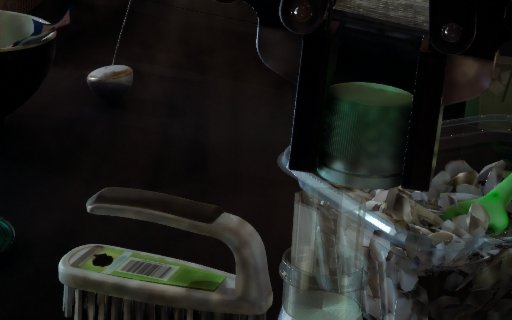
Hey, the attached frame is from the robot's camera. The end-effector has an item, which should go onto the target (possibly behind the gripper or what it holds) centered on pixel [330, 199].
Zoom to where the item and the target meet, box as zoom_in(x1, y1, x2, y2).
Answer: zoom_in(240, 30, 500, 290)
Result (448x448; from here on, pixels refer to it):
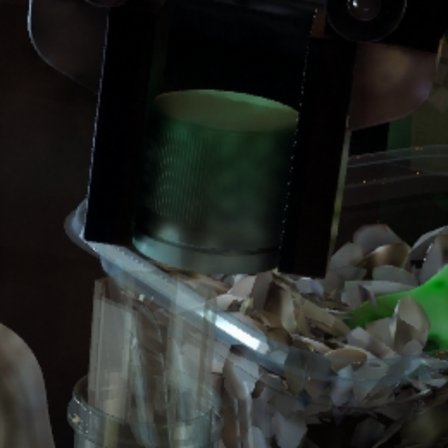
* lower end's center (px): (210, 247)
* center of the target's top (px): (155, 292)
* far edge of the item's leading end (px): (211, 222)
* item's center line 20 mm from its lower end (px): (224, 126)
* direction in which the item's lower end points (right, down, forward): [-0.08, 0.94, 0.32]
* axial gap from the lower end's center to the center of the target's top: 8 mm
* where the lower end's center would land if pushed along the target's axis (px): (206, 293)
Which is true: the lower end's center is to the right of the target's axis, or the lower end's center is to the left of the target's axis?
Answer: right
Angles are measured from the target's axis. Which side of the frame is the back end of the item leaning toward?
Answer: Right
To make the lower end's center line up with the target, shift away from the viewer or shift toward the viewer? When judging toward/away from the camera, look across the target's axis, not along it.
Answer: toward
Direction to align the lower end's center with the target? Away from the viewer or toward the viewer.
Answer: toward
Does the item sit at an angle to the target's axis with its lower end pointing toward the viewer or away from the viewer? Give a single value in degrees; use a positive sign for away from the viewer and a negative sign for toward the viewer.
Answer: -0.7
